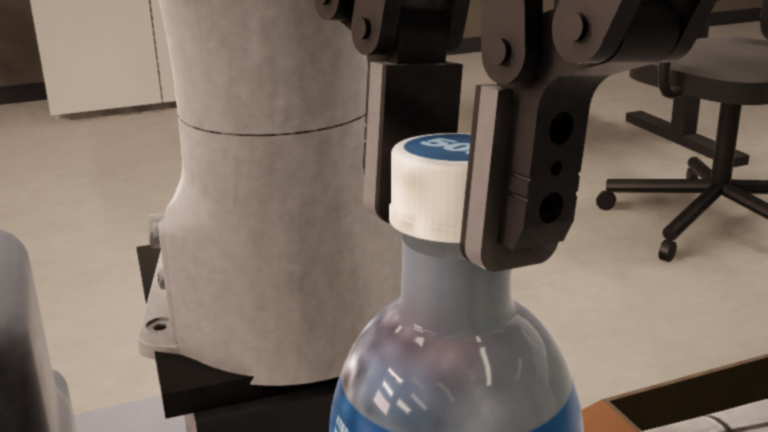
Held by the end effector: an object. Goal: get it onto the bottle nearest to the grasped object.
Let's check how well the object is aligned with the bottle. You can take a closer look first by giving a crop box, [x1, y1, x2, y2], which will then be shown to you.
[350, 130, 550, 330]
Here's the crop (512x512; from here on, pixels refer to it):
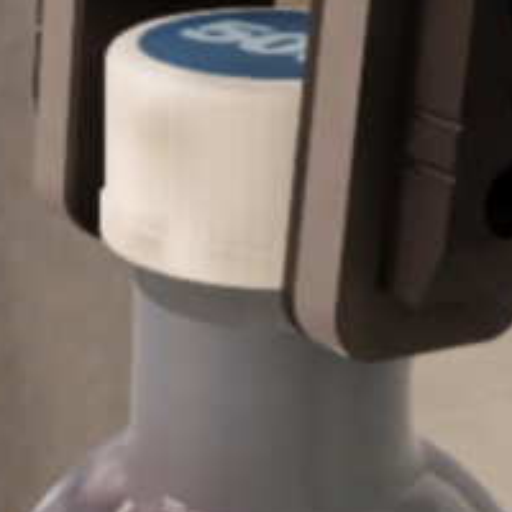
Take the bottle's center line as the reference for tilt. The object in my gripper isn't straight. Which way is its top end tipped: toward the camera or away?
Away from the camera.
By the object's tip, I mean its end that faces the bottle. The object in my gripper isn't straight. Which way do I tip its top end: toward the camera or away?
Toward the camera.
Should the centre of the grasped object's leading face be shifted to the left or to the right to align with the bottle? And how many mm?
0 mm
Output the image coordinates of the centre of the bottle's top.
[272, 269]
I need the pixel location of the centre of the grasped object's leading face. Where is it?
[275, 230]
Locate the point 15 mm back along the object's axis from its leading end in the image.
[279, 66]
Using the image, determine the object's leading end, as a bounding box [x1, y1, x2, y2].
[99, 178, 452, 291]
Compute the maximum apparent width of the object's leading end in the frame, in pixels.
352 px
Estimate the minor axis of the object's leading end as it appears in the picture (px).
112 px
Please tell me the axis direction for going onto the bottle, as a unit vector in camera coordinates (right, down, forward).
[0.02, 0.92, 0.39]
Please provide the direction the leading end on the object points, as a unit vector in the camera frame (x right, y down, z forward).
[0.00, 0.95, 0.32]
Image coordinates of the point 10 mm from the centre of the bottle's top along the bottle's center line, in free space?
[273, 165]
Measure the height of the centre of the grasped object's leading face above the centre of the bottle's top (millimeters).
4 mm
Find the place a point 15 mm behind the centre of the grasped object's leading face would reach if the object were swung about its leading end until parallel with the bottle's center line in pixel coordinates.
[277, 70]
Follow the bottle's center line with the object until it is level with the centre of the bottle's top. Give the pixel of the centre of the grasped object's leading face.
[275, 268]
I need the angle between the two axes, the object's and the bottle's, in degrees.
5°
